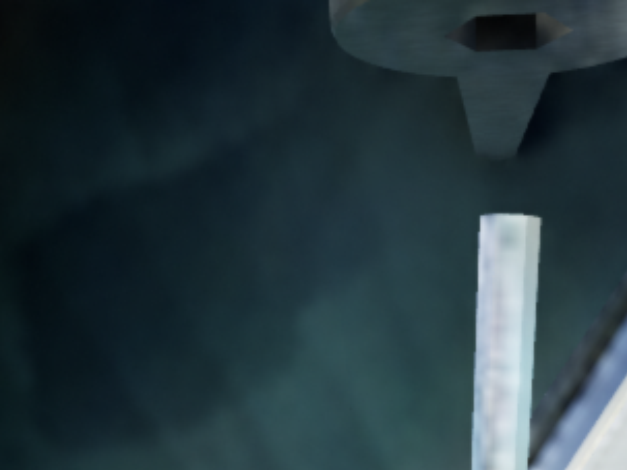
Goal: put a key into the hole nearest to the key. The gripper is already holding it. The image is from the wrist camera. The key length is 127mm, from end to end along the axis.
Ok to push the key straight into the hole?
Not yet. Swing the key's tail end 4° right, pivoting on its leading end. Then slide it straight in.
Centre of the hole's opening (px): [508, 33]
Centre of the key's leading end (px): [510, 216]
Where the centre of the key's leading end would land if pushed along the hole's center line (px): [505, 34]
